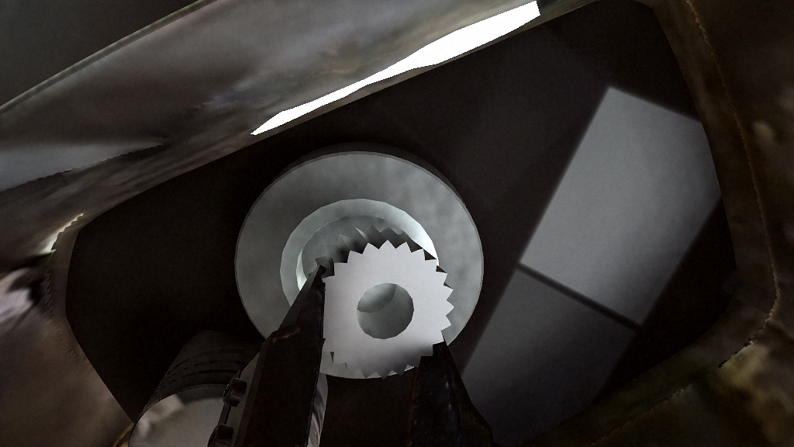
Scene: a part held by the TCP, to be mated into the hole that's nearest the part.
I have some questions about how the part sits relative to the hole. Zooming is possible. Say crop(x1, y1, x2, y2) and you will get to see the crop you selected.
crop(210, 120, 480, 390)
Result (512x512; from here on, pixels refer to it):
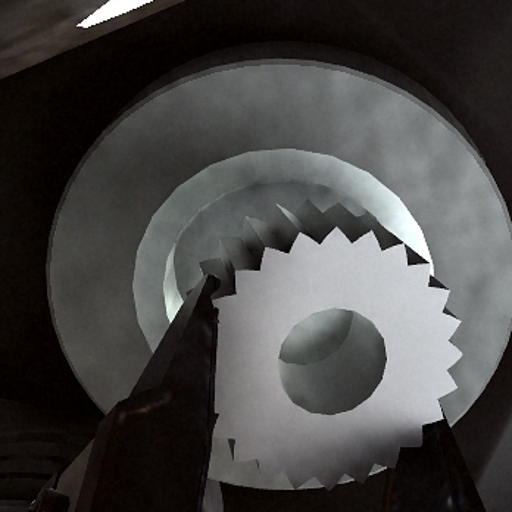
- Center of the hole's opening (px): (284, 293)
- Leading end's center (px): (305, 318)
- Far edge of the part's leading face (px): (301, 432)
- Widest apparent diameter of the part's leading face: 245 px
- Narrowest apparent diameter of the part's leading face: 226 px
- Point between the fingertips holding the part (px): (313, 337)
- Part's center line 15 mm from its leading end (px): (324, 349)
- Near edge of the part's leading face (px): (308, 198)
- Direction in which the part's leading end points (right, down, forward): [-0.24, -0.18, 0.95]
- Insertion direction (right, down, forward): [-0.03, -0.33, 0.94]
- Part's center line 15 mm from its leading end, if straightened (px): (303, 364)
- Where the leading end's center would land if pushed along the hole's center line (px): (306, 274)
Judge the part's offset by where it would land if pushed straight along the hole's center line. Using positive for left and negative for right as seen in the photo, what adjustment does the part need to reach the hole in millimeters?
+4 mm
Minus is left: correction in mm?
-4 mm
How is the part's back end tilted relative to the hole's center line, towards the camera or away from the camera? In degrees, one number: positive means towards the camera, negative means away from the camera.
9
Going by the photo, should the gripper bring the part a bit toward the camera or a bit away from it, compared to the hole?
A bit away from the camera, 4 mm.
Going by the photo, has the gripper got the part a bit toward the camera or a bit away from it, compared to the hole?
A bit toward the camera, 4 mm.
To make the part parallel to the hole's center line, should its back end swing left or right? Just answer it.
Left
